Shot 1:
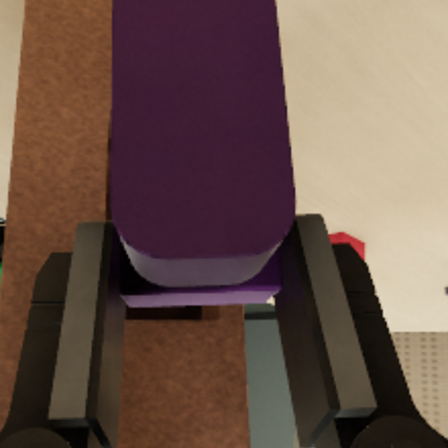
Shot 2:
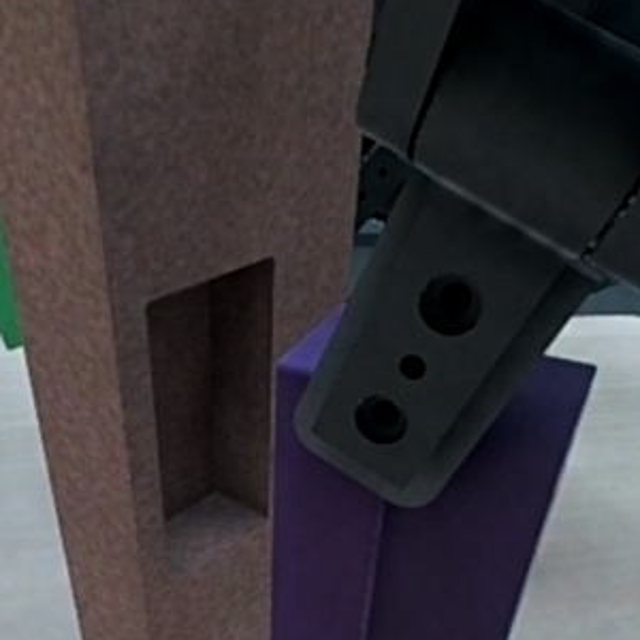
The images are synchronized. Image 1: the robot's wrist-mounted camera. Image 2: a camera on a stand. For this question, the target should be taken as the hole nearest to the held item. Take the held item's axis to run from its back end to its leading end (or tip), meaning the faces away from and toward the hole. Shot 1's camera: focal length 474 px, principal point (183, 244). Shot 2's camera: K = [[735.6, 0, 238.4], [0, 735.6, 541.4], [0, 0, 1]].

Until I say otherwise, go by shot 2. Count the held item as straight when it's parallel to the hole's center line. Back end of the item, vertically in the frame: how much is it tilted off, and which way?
9°, up
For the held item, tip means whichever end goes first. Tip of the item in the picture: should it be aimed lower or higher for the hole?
higher
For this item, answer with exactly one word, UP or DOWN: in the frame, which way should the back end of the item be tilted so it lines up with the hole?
DOWN
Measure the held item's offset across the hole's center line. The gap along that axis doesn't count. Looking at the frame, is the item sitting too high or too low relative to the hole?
Too low
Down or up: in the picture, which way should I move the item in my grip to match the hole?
up
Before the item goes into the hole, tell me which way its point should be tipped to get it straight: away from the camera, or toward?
Away
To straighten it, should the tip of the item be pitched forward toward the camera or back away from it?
The tip should be pitched back away from the camera.
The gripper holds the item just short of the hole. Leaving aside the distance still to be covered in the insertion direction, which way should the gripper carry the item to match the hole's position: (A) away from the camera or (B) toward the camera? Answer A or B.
A
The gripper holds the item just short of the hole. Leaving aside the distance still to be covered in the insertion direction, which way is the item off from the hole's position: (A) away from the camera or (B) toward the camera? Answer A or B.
B
